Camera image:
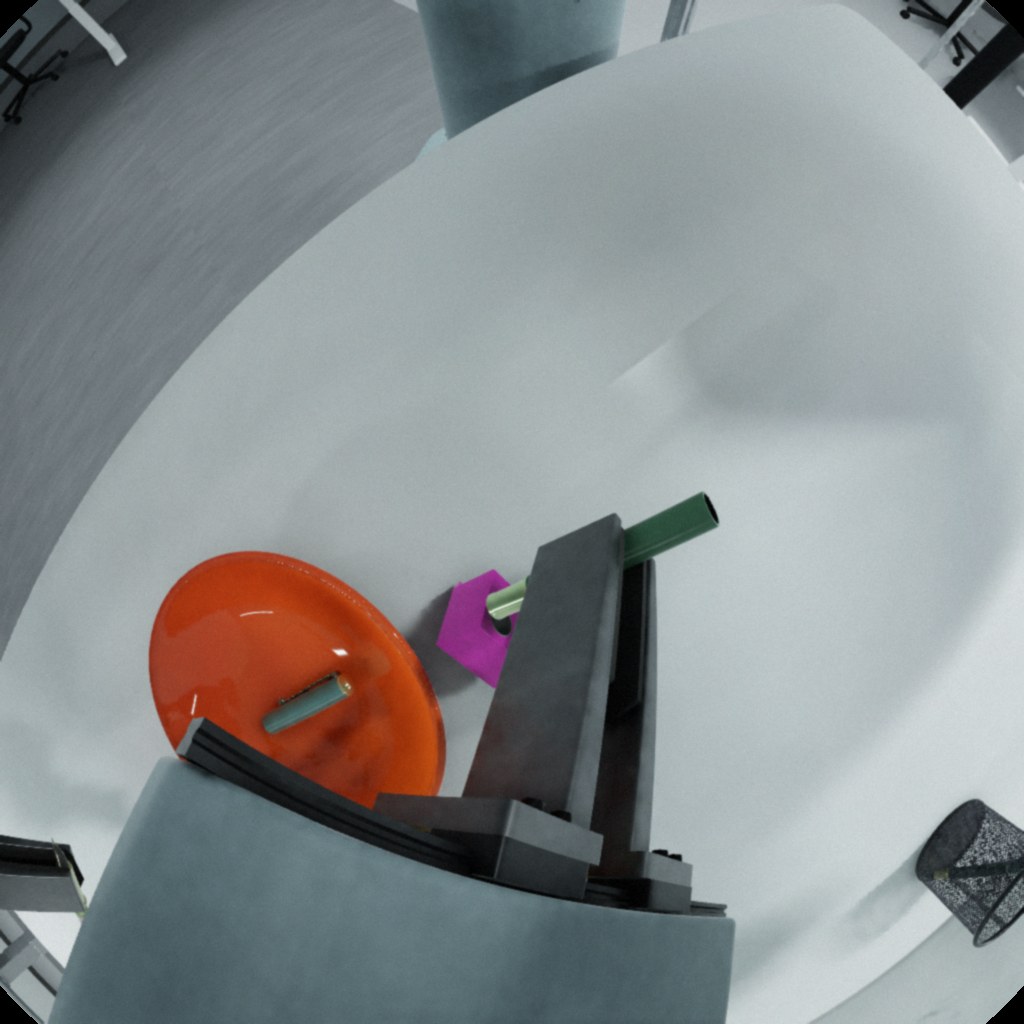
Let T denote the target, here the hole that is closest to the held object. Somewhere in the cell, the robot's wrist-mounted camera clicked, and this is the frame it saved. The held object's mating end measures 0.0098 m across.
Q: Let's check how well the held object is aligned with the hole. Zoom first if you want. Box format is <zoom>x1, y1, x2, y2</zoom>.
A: <zoom>440, 530, 570, 660</zoom>
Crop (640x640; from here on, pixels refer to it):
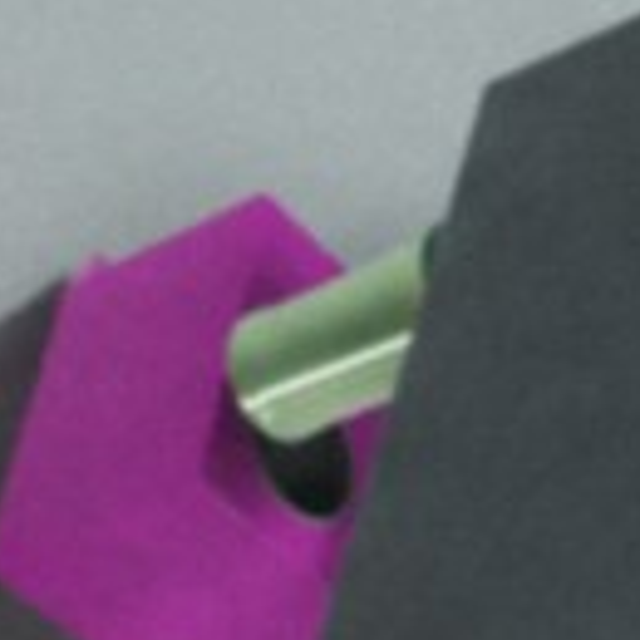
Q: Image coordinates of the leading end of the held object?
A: [268, 379]
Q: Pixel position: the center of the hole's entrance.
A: [303, 447]
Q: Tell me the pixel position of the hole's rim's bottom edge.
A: [332, 516]
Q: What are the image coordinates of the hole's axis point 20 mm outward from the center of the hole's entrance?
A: [510, 360]
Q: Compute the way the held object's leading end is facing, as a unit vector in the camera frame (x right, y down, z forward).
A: [-0.75, 0.42, 0.51]
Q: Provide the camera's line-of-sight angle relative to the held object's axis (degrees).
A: 52 deg
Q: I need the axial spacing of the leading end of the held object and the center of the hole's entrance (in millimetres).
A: 5.4 mm
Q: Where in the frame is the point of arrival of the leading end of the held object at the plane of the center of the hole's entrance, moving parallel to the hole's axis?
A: [214, 403]
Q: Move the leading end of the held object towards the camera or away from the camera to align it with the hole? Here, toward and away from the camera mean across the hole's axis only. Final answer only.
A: away
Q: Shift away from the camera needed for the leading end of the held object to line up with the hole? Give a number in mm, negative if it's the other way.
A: 8.4
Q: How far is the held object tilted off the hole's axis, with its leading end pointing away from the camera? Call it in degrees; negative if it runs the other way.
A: 3
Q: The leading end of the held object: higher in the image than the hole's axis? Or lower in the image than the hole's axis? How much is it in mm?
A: higher, 5.7 mm
